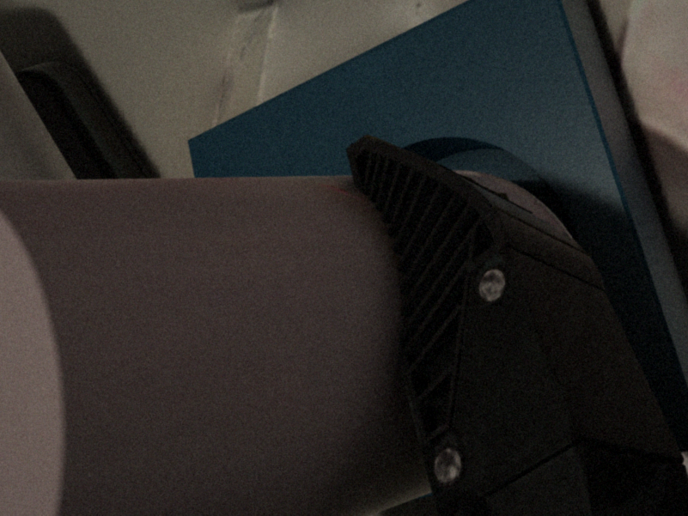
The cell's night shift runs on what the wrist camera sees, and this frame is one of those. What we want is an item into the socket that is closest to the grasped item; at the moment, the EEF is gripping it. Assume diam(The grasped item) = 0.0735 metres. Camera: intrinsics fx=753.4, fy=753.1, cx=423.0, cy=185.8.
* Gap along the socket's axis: 0.39 cm
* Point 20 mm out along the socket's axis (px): (404,282)

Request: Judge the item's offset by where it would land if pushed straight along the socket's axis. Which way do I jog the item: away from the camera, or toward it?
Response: away

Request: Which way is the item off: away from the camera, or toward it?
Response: toward
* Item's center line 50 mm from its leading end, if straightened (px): (343,333)
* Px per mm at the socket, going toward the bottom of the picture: 3.9

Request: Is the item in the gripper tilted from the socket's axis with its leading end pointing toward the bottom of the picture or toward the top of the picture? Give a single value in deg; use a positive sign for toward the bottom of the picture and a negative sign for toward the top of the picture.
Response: -1.2
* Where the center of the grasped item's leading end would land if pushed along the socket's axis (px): (465,315)

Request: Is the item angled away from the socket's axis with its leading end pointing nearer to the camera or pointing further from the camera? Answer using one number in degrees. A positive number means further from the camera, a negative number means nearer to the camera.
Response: -5.2

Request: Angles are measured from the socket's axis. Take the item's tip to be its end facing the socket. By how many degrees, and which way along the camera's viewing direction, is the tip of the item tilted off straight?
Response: 5.2° toward the camera
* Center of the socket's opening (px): (443,280)
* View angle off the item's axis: 31.8°
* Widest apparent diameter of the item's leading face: 301 px
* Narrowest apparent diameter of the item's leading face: 250 px
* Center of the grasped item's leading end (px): (458,316)
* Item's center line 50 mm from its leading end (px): (325,340)
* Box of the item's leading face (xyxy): [346, 171, 600, 468]
